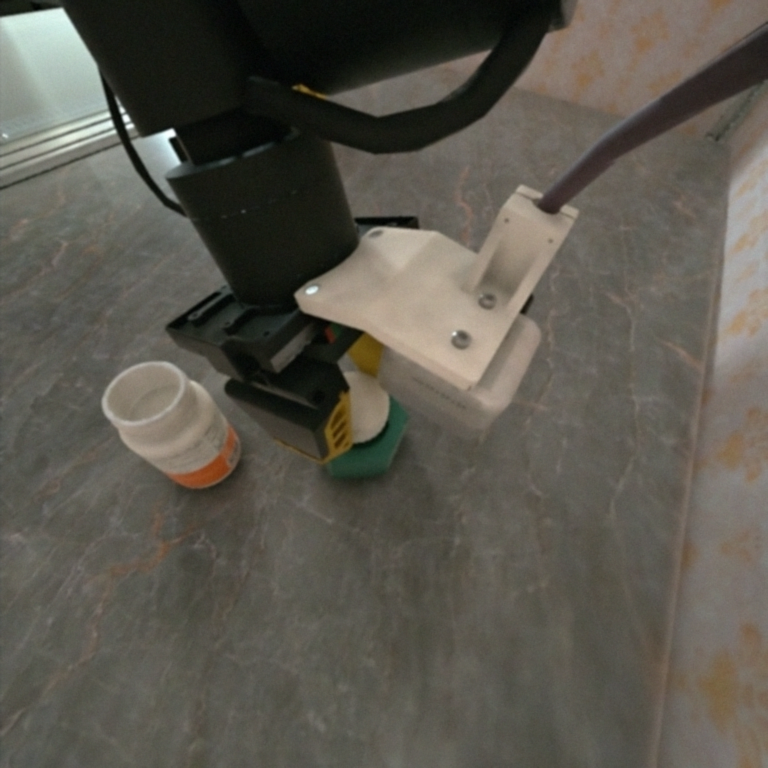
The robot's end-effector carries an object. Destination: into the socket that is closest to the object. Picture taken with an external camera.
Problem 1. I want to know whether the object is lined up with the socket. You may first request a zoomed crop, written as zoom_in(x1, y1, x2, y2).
zoom_in(300, 350, 430, 480)
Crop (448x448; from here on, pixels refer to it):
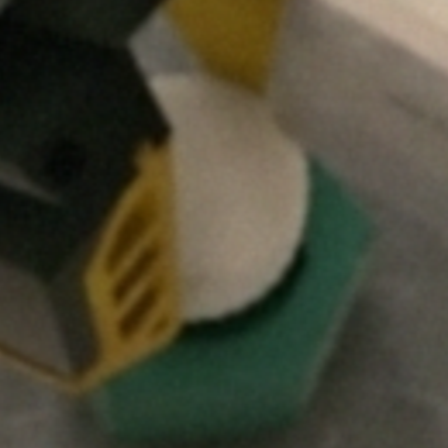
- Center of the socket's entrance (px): (195, 235)
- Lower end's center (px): (186, 212)
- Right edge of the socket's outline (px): (309, 233)
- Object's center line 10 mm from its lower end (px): (188, 186)
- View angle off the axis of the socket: 28.2°
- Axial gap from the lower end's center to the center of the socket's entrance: 6.8 mm
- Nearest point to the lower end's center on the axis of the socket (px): (195, 217)
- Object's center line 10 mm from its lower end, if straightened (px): (186, 184)
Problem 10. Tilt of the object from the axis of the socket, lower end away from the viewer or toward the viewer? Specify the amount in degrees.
2.5° away
